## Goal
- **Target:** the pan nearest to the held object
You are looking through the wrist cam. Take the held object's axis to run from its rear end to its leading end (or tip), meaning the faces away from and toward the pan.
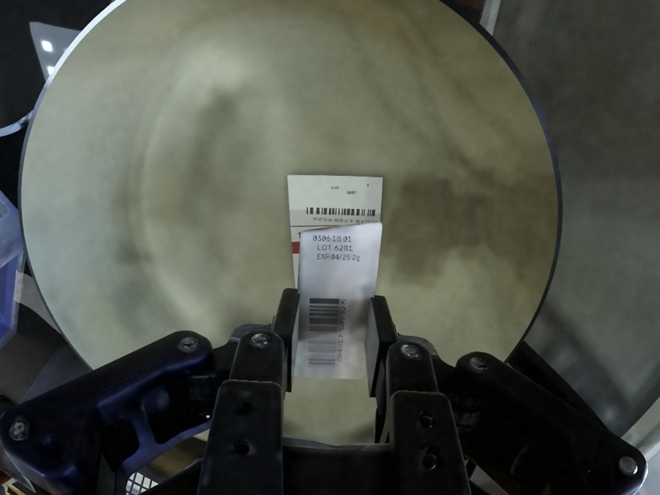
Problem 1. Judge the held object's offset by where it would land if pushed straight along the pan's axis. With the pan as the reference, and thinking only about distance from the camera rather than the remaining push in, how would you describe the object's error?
Closer to the camera than the target
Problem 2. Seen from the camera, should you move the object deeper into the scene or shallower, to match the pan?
Deeper
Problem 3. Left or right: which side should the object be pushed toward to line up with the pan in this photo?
left
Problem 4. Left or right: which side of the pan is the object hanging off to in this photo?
right
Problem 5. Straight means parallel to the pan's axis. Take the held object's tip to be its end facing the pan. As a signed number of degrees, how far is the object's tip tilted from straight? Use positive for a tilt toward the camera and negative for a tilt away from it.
-6°
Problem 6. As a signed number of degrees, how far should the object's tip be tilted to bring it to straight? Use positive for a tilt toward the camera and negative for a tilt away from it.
+6°
